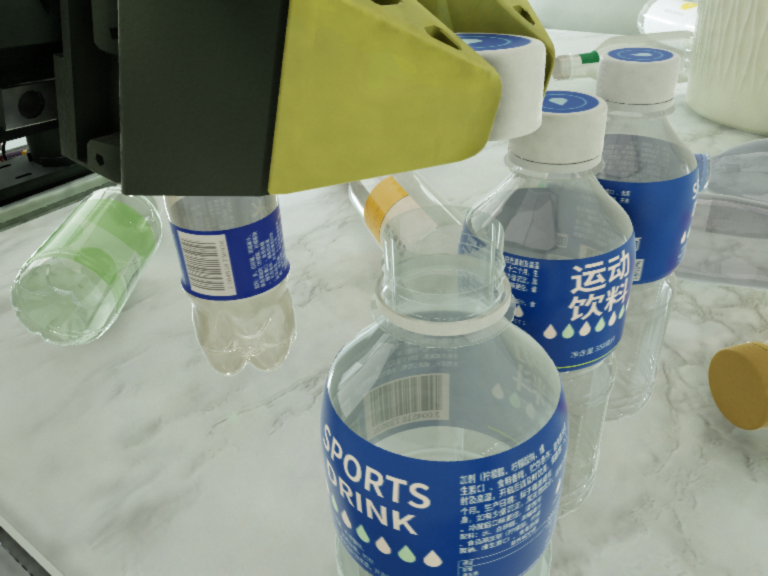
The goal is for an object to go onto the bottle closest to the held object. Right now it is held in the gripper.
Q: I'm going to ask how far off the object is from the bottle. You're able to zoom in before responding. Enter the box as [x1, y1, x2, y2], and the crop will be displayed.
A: [300, 0, 670, 370]
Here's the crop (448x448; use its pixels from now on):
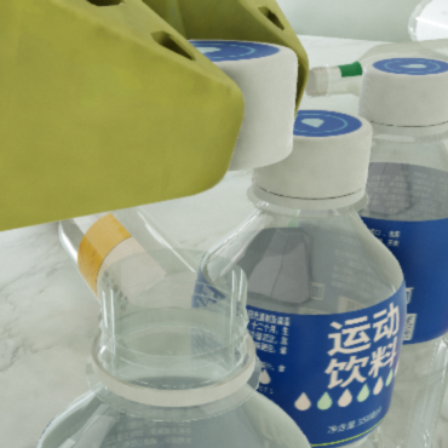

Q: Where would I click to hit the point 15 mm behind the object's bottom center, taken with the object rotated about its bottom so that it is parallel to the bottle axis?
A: (198, 53)

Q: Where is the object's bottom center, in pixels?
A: (196, 147)

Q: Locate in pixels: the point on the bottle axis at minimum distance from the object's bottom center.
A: (172, 154)

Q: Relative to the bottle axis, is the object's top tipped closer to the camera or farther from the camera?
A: farther

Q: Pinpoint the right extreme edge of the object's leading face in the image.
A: (291, 147)

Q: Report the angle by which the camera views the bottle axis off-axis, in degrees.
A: 63 degrees

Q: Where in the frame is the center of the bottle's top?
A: (172, 279)

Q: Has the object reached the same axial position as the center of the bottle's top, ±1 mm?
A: no

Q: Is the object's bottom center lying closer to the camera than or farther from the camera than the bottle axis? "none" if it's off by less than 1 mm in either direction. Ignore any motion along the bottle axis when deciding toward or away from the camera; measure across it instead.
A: farther

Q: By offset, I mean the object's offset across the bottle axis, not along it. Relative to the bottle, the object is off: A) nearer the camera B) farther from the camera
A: B

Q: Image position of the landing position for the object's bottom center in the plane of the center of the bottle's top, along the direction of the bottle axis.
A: (194, 270)

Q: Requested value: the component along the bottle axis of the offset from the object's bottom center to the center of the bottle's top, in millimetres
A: 23 mm

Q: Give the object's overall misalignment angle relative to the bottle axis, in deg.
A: 4 degrees
